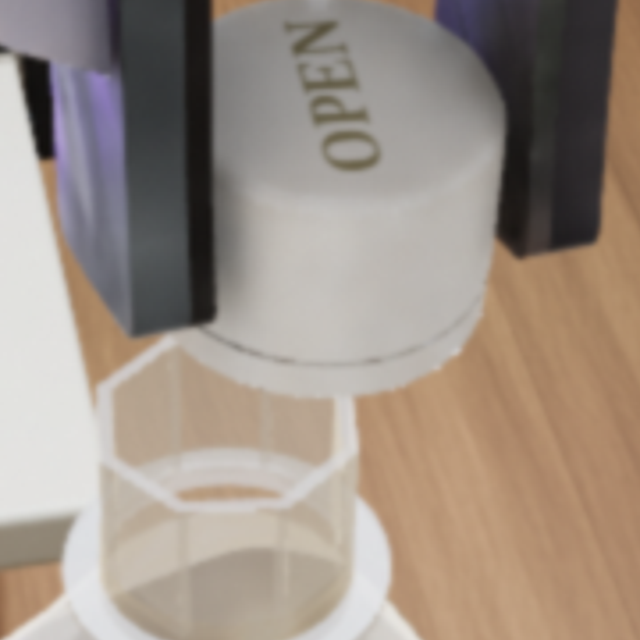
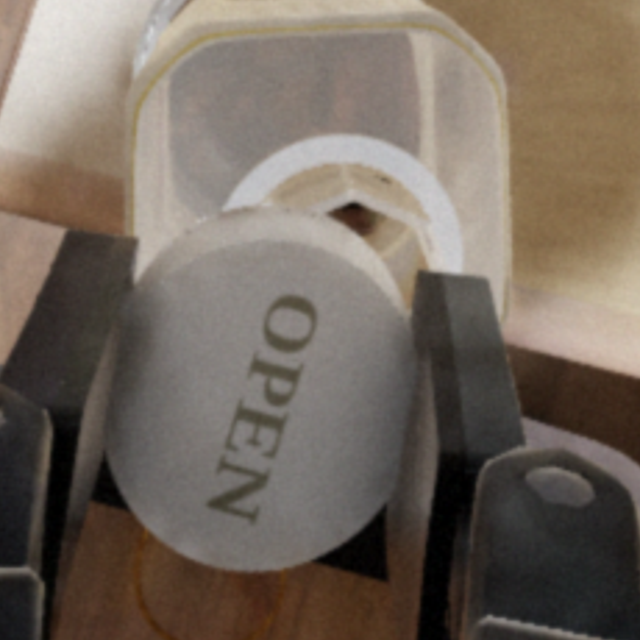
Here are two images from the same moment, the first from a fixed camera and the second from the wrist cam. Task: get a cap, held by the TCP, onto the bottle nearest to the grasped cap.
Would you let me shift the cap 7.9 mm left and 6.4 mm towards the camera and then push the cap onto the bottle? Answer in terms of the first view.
Not yet. Tilt the cap's back end 2.7° left and 2.5° away from the camera, pivoting on its leading end. Then make that move, and slide it straight on.
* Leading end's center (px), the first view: x=315, y=279
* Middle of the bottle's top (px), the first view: x=227, y=418
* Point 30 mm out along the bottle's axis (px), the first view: x=226, y=154
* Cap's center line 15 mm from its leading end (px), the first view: x=327, y=148
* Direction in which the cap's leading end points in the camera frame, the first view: [-0.06, 0.60, 0.79]
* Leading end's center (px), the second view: x=263, y=353
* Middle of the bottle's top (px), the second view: x=349, y=303
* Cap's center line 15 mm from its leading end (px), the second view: x=262, y=390
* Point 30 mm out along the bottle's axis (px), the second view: x=373, y=388
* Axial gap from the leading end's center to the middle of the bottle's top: 11.5 mm
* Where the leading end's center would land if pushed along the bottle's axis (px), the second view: x=261, y=322
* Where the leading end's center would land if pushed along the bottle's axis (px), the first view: x=312, y=373
